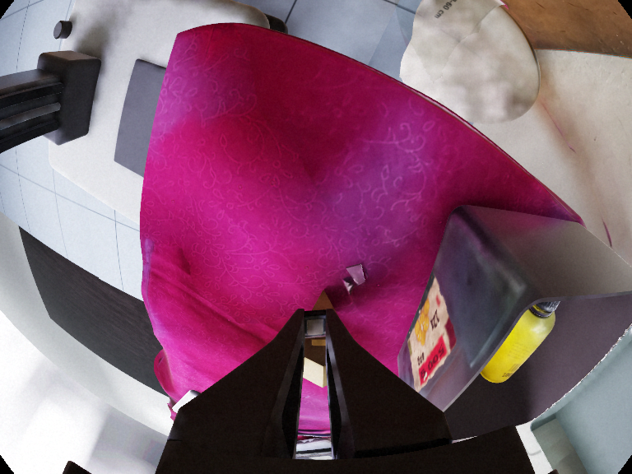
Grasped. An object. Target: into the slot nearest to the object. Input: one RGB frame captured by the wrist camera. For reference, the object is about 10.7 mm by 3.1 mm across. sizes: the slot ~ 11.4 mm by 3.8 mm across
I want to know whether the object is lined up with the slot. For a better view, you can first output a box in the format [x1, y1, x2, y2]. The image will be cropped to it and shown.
[250, 280, 350, 380]
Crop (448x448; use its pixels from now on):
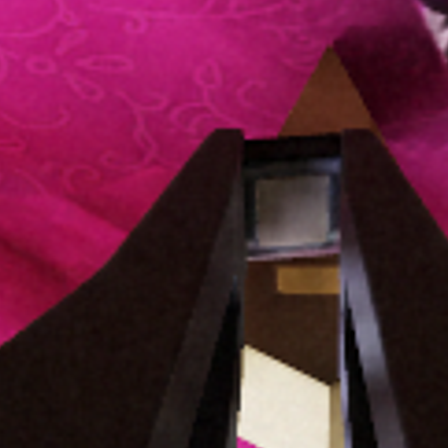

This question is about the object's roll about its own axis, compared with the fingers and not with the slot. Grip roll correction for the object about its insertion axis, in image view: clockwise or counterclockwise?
clockwise

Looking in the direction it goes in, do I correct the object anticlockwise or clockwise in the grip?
clockwise

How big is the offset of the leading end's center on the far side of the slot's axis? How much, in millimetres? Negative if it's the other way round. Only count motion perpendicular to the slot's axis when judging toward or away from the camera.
-2.2

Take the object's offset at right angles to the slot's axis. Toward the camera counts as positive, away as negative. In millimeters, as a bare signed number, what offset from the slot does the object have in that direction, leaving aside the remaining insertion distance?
2.2

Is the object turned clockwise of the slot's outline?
No.

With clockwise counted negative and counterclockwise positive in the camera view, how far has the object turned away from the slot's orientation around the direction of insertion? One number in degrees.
+7°

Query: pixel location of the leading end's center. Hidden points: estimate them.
(291, 248)

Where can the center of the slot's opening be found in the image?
(329, 280)

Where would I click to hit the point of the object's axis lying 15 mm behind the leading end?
(290, 152)

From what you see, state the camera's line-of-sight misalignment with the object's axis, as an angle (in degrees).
38 deg

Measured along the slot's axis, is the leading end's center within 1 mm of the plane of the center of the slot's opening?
No

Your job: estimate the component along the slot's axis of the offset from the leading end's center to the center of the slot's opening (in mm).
8.9 mm

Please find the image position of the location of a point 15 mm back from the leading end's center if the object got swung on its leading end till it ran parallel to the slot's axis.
(289, 154)

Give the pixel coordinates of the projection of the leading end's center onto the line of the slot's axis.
(330, 232)

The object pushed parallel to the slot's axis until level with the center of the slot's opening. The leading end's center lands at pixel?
(292, 296)
